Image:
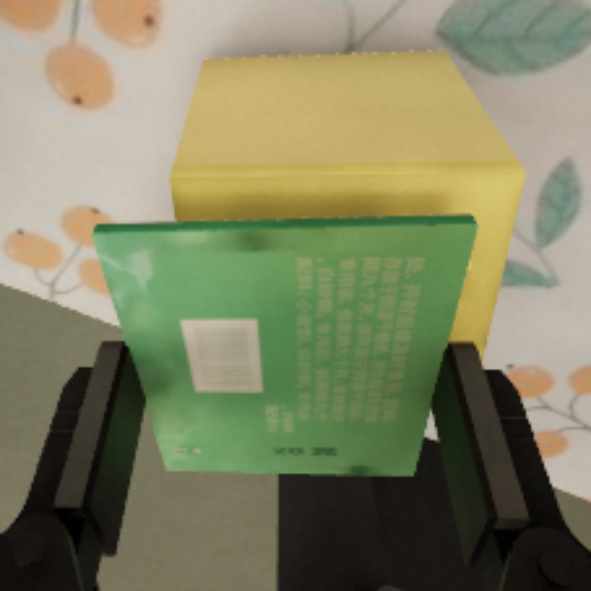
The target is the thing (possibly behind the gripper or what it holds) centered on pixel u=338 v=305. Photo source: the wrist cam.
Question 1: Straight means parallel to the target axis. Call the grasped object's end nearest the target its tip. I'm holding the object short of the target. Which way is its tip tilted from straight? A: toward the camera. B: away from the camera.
A
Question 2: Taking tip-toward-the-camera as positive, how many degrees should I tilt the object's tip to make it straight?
-7.1 degrees
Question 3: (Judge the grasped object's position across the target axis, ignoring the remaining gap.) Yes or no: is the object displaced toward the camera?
No
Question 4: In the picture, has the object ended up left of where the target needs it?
Yes
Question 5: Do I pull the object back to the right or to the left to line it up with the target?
right
